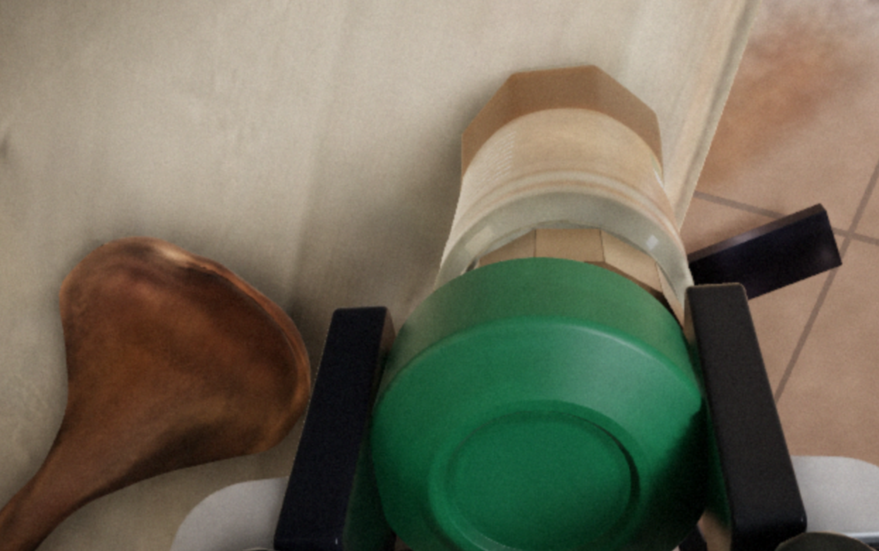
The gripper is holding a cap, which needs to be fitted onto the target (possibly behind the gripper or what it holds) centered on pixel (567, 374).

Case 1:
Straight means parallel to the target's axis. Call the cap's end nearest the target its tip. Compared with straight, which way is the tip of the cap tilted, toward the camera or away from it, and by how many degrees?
Toward the camera, 4°
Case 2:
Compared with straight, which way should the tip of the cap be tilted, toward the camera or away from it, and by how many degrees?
Away from the camera, 4°
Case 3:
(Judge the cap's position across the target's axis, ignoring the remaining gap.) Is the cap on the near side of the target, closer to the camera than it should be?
Yes
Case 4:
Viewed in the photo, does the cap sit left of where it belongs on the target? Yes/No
Yes
